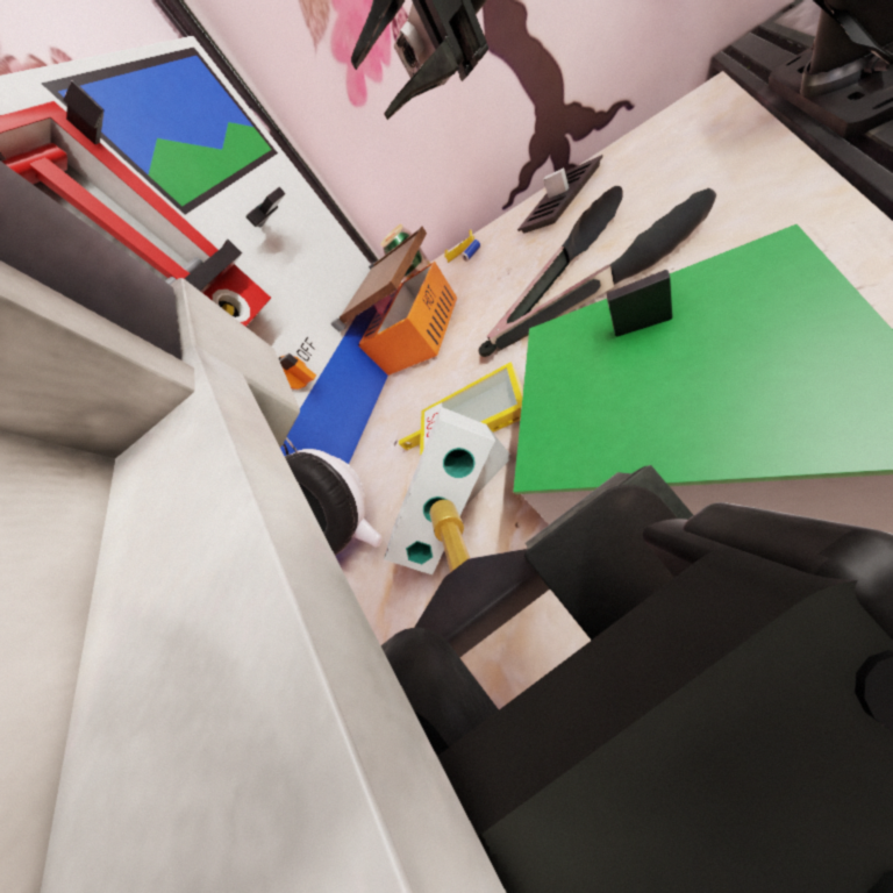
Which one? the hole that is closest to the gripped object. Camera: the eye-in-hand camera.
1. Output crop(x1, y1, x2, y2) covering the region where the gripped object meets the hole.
crop(390, 440, 520, 570)
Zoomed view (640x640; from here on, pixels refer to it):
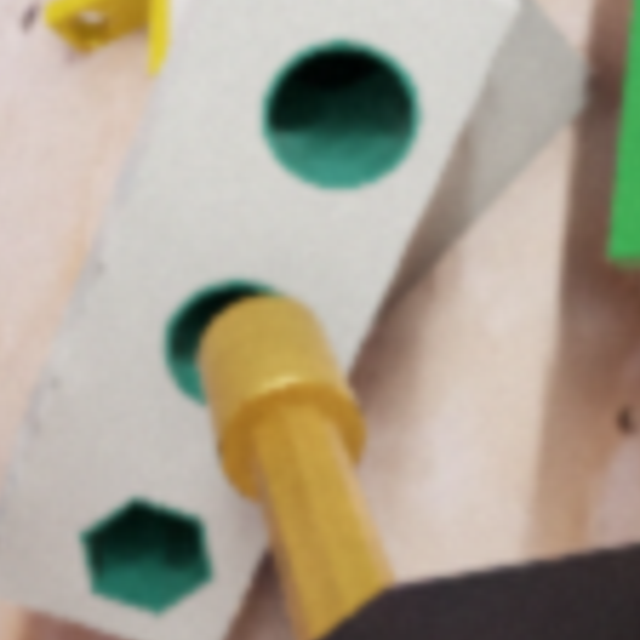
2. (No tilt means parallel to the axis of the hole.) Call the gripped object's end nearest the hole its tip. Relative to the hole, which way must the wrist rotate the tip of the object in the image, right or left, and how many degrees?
Right, 10 degrees
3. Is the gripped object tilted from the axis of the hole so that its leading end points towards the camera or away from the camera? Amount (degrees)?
0°
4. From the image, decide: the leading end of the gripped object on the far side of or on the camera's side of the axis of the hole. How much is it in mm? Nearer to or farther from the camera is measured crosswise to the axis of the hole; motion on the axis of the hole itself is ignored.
camera's side, 8.1 mm
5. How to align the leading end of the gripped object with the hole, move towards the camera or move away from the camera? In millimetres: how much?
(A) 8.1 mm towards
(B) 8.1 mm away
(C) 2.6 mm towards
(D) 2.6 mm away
B
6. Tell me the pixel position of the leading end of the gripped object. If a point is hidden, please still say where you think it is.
[261, 347]
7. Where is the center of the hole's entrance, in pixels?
[239, 348]
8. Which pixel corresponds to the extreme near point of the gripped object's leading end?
[263, 290]
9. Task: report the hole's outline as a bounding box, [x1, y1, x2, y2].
[171, 287, 307, 407]
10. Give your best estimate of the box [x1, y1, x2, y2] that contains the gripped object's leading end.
[198, 290, 323, 403]
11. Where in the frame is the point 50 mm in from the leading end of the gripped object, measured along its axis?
[348, 613]
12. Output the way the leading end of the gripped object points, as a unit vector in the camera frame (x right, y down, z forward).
[-0.18, -0.30, 0.94]
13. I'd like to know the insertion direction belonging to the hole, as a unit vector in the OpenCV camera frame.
[0.00, -0.31, 0.95]
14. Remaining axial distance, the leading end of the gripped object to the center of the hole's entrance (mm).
13.6 mm
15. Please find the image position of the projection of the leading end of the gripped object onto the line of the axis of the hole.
[236, 402]
